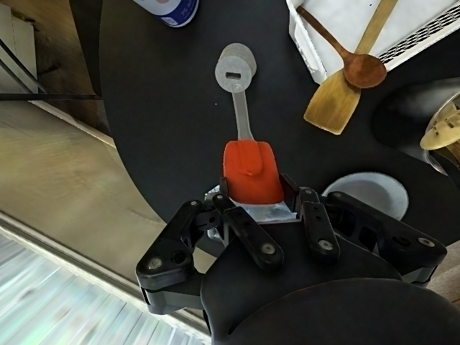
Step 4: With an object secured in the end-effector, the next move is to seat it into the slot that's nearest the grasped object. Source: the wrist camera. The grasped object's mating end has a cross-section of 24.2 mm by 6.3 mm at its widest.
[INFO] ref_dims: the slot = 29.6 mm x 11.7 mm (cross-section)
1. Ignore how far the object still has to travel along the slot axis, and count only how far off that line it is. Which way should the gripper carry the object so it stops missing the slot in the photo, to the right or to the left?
It should carry it to the left.
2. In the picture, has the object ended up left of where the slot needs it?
No
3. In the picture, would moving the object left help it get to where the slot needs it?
Yes
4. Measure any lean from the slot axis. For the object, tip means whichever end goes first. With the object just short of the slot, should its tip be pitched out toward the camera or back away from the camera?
Out toward the camera
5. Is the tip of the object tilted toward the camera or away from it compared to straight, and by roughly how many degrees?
Away from the camera, 14°
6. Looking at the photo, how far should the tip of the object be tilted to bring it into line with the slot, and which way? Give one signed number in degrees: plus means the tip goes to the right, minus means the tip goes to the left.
11°
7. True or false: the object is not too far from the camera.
False
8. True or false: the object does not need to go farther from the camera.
True
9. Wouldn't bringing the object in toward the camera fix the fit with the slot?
Yes
